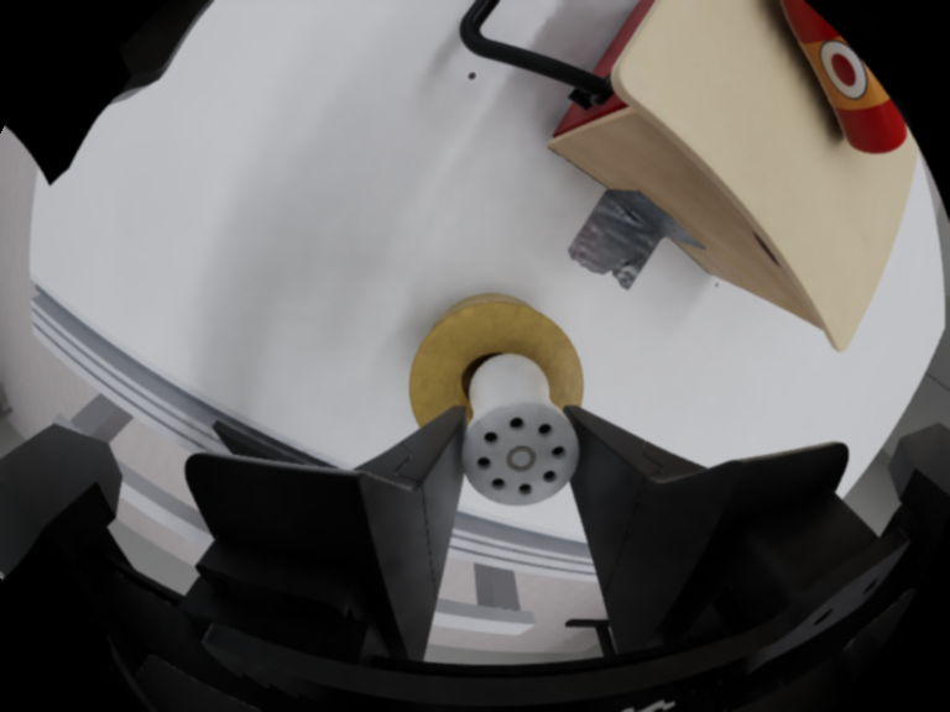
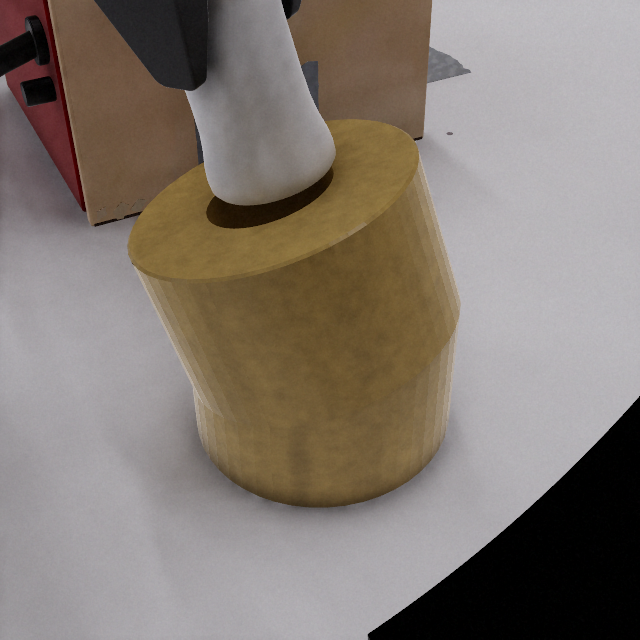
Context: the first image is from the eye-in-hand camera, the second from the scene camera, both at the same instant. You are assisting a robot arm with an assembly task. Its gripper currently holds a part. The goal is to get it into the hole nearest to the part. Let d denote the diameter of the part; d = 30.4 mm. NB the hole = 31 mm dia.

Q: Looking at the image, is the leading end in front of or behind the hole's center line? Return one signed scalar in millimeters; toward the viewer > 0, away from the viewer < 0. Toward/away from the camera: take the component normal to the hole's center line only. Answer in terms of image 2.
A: -3.7
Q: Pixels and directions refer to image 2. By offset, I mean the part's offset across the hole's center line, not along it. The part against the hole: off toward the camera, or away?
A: away
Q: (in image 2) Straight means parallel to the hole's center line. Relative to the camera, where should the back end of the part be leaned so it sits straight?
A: Away from the camera
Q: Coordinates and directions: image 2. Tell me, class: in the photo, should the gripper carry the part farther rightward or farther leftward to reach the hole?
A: It should carry it farther leftward.
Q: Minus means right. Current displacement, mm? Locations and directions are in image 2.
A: -2.7 mm
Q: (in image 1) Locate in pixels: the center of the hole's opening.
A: (497,391)
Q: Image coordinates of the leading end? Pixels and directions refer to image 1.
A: (508,391)
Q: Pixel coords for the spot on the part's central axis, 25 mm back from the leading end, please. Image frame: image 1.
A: (513,414)
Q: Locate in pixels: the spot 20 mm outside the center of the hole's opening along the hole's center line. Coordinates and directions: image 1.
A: (499,405)
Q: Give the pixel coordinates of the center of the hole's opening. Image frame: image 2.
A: (269,191)
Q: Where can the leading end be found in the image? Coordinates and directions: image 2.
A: (274,172)
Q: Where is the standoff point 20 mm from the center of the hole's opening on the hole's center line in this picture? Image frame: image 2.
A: (239,113)
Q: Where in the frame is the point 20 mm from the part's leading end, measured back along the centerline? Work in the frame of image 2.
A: (248,94)
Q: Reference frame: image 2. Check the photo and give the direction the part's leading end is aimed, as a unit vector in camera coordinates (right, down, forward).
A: [0.26, 0.78, 0.57]
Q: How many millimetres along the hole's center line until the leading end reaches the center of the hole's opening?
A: 2.4 mm
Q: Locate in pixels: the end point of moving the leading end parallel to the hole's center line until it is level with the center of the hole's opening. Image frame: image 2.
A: (277,181)
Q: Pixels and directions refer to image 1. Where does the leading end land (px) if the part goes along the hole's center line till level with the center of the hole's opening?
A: (508,389)
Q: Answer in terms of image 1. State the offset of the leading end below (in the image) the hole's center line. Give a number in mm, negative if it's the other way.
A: -0.8
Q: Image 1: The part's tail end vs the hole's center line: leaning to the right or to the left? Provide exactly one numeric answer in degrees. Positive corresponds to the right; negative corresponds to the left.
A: -1
